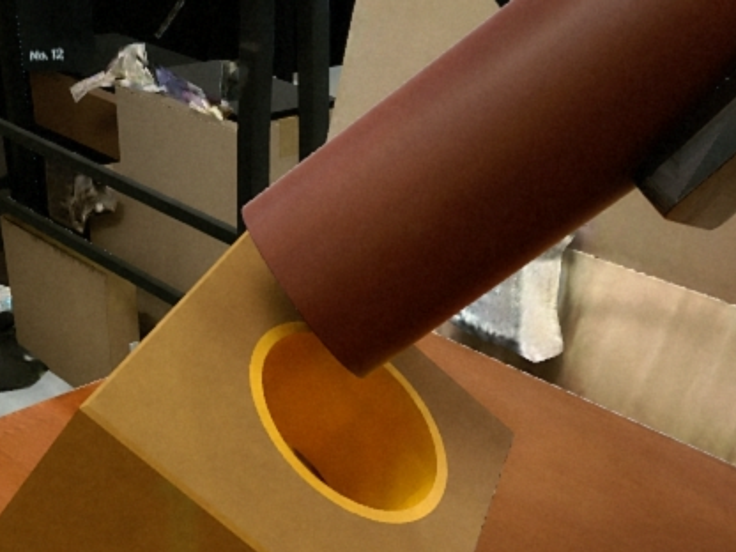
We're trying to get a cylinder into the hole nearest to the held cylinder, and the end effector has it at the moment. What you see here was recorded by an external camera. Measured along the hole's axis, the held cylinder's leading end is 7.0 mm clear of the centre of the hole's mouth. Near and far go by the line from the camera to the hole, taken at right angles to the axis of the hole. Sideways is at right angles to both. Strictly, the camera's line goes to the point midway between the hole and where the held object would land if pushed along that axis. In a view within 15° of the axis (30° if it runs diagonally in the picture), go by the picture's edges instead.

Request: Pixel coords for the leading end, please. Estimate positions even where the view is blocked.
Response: (304,294)
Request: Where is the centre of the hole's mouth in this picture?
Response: (353,418)
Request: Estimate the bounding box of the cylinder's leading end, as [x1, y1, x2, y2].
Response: [240, 207, 364, 379]
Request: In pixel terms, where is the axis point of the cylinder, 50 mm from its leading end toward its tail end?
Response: (638,50)
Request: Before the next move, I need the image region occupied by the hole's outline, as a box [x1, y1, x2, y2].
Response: [261, 332, 436, 510]
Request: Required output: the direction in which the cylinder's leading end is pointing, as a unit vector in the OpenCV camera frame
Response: [-0.81, 0.54, 0.23]
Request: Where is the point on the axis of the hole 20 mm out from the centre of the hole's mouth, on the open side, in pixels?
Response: (448,326)
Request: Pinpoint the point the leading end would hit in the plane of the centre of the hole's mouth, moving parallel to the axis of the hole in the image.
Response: (276,327)
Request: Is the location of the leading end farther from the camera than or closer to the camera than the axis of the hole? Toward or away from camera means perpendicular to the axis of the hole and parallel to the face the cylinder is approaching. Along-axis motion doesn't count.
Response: Farther
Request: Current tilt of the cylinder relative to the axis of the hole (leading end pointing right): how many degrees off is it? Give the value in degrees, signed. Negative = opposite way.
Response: -11
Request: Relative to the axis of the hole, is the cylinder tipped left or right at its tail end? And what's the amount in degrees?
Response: Right, 11°
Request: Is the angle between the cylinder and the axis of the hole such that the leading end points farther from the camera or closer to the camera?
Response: Closer
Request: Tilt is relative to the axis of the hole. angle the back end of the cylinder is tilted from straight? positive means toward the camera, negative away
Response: -25°
